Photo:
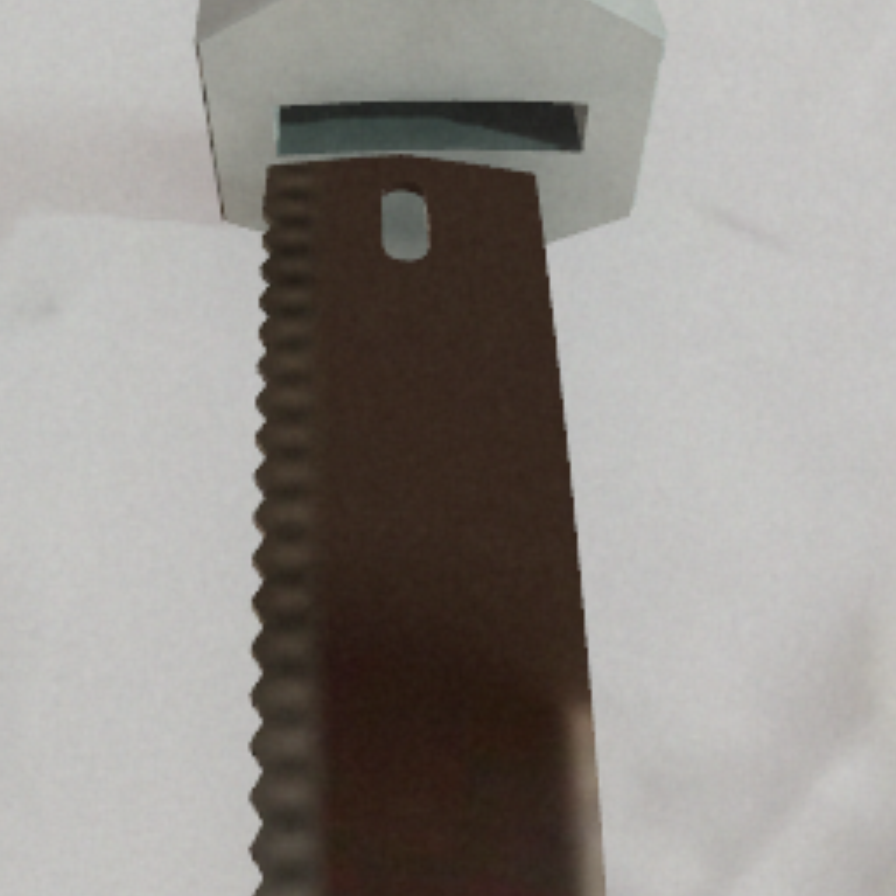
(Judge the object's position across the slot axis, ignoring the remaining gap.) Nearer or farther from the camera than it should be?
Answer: nearer

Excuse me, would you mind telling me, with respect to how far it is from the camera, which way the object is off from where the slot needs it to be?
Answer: Too near the camera

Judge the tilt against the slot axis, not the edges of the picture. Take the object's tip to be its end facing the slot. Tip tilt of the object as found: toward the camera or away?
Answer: As found, the tip is tilted 2.8° toward the camera.

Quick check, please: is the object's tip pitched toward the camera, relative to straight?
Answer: Yes

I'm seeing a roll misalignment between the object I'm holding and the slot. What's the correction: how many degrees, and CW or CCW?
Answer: 4.0° CCW

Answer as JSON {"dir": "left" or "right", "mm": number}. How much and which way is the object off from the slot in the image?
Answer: {"dir": "left", "mm": 3.1}

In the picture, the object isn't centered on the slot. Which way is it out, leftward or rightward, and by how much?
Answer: Leftward, 3.1 mm
